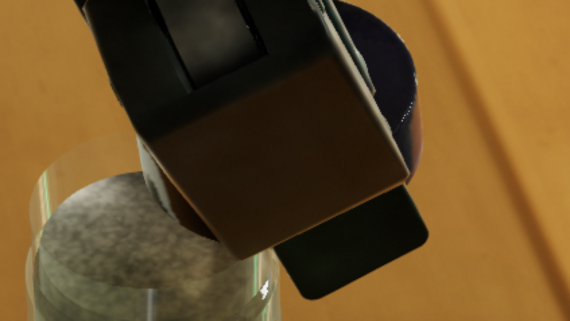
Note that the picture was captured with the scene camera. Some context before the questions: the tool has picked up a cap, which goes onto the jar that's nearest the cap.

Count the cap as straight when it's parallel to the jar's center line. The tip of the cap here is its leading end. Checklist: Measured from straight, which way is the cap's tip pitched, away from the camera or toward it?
The tip is pitched 4° away from the camera.
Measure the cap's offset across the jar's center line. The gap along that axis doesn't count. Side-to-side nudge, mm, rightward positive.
-21 mm
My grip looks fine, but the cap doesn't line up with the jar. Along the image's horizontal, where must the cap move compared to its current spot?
To the left of it.
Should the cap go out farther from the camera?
Yes
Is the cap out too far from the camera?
No
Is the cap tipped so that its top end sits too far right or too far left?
left
